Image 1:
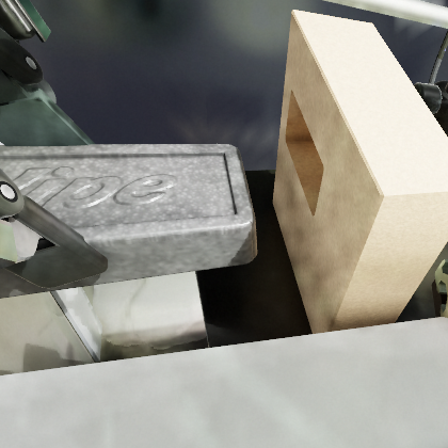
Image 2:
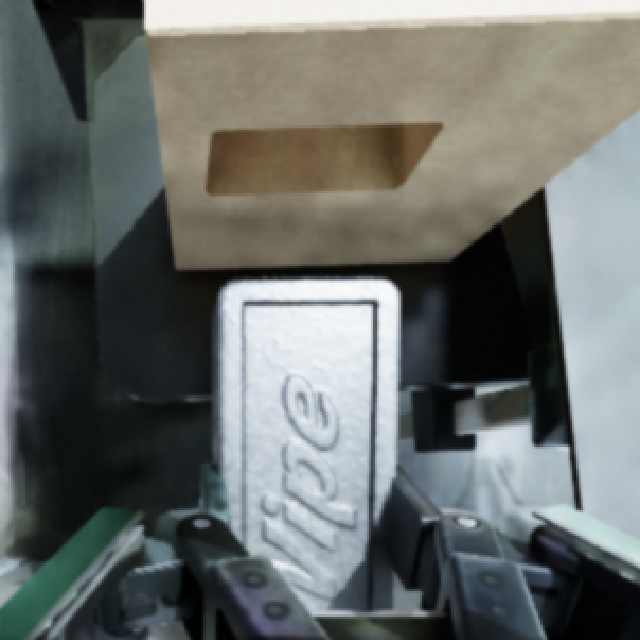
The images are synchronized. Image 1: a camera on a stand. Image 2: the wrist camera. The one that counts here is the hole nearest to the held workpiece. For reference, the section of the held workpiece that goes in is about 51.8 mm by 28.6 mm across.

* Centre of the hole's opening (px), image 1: (302, 152)
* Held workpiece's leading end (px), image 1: (250, 202)
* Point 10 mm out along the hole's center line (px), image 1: (278, 152)
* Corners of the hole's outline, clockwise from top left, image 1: (290, 86), (324, 169), (313, 219), (284, 139)
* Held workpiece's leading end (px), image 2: (299, 287)
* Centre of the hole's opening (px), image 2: (313, 163)
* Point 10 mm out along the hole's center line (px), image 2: (314, 205)
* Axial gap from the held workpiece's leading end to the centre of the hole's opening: 20.7 mm
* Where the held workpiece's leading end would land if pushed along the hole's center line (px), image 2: (297, 215)
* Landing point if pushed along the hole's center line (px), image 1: (295, 199)
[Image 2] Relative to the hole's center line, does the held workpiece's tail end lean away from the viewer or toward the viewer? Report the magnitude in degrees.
Away, 1°
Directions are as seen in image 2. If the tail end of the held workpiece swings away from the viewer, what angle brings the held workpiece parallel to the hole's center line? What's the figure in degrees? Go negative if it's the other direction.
-1
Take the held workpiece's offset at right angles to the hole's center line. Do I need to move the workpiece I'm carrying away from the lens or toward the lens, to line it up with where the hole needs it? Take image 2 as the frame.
I need to move it toward the lens.
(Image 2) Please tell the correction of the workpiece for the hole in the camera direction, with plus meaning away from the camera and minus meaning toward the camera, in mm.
-28.3 mm
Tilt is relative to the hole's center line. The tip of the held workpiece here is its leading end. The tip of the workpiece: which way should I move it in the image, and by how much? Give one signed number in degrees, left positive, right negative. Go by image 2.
2°
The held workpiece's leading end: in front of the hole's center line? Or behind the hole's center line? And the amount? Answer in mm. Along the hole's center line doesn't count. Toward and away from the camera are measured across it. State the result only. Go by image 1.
Behind, 19.3 mm
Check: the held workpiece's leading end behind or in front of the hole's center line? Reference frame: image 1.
Behind
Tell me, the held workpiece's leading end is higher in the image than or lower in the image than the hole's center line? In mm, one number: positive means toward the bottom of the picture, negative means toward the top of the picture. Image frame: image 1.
21.2
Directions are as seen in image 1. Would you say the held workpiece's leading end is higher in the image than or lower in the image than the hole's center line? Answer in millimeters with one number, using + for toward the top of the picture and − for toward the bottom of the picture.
-21.2
